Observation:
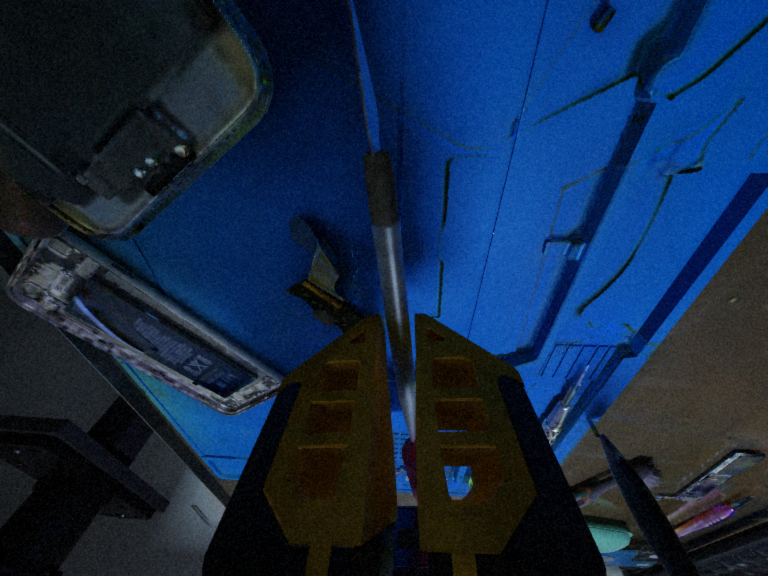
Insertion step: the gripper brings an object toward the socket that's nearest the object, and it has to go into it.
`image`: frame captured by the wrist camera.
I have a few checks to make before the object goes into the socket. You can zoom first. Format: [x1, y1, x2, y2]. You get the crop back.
[350, 380, 450, 480]
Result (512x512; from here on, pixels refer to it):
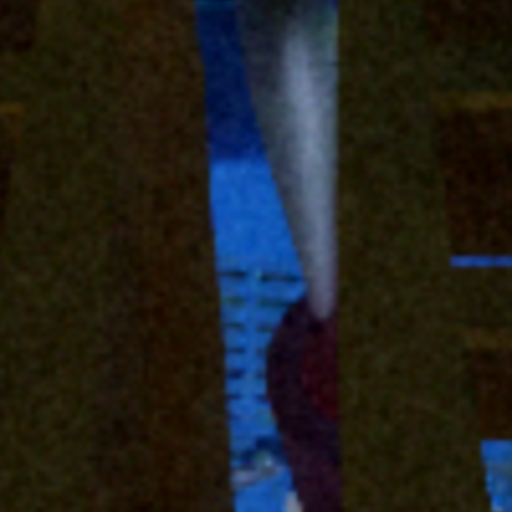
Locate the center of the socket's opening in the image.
[354, 368]
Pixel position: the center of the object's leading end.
[323, 311]
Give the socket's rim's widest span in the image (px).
111 px
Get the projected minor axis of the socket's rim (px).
105 px
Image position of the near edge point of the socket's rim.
[367, 424]
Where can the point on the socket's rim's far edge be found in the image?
[342, 315]
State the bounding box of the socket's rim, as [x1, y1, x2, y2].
[301, 314, 407, 425]
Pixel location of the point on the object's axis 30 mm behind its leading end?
[299, 124]
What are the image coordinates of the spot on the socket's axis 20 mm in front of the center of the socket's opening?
[331, 260]
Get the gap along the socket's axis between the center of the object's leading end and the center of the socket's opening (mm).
2 mm
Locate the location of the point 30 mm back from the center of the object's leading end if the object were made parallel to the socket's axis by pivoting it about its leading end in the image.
[283, 137]
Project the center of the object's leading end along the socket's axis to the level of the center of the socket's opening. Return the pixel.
[325, 320]
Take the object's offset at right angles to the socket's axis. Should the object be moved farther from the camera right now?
No
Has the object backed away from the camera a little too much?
Yes
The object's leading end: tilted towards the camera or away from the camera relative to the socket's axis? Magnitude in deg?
Towards, 2 deg
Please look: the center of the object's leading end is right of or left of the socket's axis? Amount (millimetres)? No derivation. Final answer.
Left, 2 mm
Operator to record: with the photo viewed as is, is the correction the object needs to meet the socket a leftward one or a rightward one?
Rightward
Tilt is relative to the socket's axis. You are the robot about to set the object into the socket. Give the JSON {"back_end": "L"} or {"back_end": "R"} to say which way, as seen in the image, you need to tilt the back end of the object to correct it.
{"back_end": "L"}
